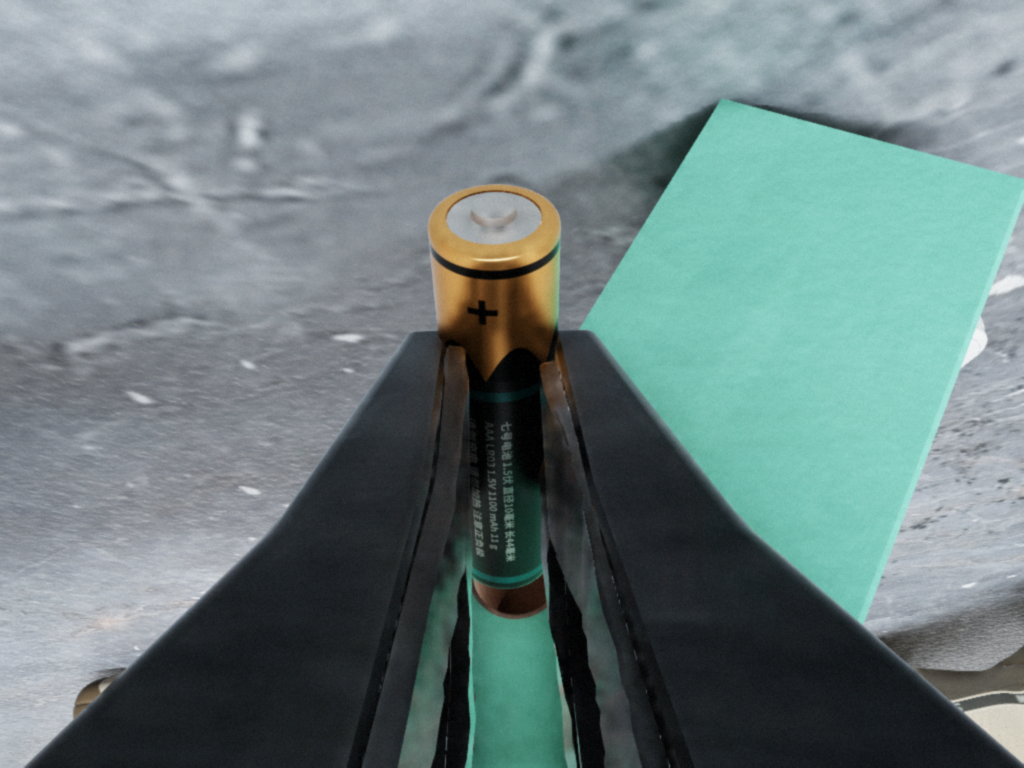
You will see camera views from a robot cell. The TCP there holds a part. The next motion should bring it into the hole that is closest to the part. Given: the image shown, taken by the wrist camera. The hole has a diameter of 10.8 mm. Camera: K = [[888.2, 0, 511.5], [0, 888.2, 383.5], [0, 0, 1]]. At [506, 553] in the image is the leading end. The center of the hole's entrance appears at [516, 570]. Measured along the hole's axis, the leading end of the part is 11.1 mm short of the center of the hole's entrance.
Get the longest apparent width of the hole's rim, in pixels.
89
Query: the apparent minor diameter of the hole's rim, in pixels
84
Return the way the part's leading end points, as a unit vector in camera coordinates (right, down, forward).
[0.02, 0.72, 0.69]
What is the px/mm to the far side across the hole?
7.8
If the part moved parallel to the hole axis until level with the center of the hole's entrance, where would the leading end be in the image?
[518, 586]
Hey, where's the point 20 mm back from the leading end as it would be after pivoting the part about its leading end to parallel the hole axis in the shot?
[477, 474]
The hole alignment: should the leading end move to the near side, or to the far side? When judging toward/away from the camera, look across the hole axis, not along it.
far side
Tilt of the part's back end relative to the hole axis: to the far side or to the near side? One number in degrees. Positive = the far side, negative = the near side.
12
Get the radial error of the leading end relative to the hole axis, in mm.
2.0
